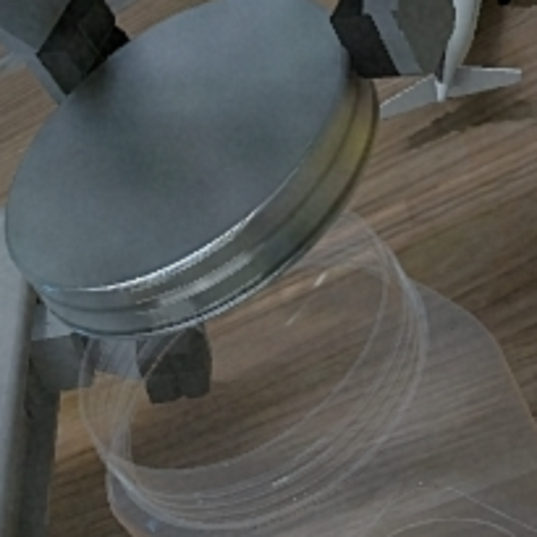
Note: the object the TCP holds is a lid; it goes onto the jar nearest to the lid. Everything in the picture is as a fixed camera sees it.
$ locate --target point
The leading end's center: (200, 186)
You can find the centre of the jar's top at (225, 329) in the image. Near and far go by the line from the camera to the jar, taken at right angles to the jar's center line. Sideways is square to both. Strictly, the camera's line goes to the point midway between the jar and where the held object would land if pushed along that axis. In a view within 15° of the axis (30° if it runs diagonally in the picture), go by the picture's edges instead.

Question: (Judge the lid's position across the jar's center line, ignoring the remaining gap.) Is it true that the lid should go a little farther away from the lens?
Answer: No
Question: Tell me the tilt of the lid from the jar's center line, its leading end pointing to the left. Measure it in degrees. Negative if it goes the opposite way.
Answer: -1
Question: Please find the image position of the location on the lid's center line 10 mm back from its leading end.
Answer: (176, 152)
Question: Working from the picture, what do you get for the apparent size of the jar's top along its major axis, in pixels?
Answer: 353
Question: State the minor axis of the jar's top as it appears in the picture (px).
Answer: 224
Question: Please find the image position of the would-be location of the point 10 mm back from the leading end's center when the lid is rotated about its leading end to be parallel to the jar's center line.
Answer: (177, 151)
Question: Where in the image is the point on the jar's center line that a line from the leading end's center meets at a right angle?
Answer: (181, 266)
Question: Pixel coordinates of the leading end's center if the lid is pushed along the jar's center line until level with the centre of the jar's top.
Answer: (242, 251)
